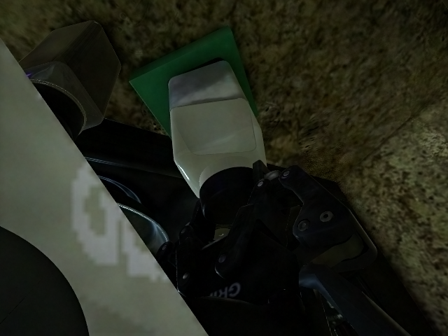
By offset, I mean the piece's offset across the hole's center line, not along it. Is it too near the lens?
Yes

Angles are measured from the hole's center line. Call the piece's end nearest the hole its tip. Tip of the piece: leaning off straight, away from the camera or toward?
Toward

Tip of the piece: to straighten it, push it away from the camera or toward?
Away

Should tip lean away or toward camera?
away

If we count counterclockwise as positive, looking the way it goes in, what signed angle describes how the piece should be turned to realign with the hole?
7°

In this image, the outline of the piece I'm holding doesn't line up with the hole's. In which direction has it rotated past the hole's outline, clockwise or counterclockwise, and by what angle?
Clockwise, 7°.

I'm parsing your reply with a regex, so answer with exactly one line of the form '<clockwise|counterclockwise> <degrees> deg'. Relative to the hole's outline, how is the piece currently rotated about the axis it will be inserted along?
clockwise 7 deg

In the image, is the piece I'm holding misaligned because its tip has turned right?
No
